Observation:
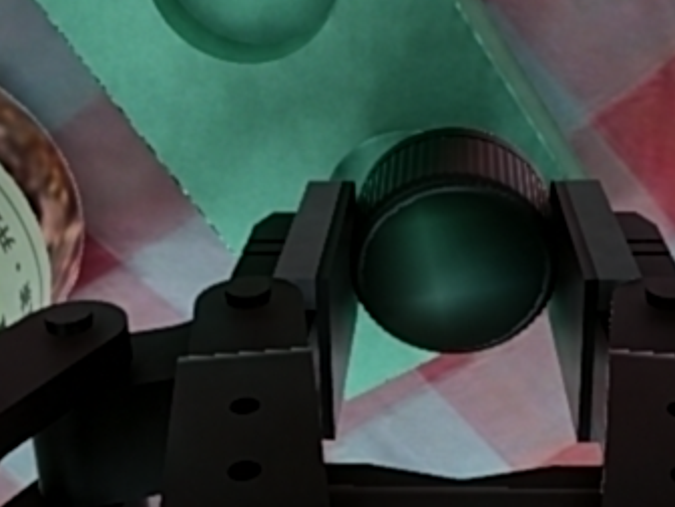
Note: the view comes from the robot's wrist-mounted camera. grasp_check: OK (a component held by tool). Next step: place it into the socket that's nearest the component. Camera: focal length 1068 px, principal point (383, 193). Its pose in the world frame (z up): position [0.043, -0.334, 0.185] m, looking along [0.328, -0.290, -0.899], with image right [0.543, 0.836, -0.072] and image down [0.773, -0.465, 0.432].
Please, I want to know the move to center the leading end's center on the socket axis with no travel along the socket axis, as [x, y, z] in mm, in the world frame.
[2.0, -9.3, 0.0]
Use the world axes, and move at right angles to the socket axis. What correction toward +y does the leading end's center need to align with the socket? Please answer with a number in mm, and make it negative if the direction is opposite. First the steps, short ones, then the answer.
Move to the right ≈ -6.4 mm, along [0.58, 0.81, 0.00]
Move away from the viewer ≈ 7.1 mm, along [0.81, -0.58, 0.00]
y: -6.4 × 0.81 + 7.1 × -0.58 = -9.3 mm
Answer: -9.3
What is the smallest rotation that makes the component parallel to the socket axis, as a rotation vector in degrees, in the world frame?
[1, -1, 0]
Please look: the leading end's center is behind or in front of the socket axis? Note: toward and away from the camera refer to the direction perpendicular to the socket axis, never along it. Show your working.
Leading end at (452, 215), socket at (412, 214)
Gap along the axis ≈ 13.2 mm
Pushed straight in, it lands at (453, 179)
Its miss has a component of 38.2 px toward the viewer
Scale that way ≈ 5.41 px/mm
Offset = 38.2 / 5.41 = 7.1 mm
Answer: in front
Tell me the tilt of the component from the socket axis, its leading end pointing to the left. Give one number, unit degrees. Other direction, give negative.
1
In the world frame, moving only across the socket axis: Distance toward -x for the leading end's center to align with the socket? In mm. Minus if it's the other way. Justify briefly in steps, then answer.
Move to the right ≈ -6.4 mm, along [0.58, 0.81, 0.00]
Move away from the viewer ≈ 7.1 mm, along [0.81, -0.58, 0.00]
x: -6.4 × 0.58 + 7.1 × 0.81 = 2.0 mm
Answer: -2.0
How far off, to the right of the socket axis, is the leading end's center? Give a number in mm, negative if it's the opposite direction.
6.4
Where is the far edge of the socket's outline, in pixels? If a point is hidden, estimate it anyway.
(407, 292)
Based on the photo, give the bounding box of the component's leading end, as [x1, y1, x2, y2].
[357, 126, 549, 297]
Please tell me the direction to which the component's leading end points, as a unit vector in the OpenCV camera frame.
[0.05, -0.45, 0.89]
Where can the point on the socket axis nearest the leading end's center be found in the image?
(408, 252)
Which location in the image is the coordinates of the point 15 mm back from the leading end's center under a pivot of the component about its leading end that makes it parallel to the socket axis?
(451, 263)
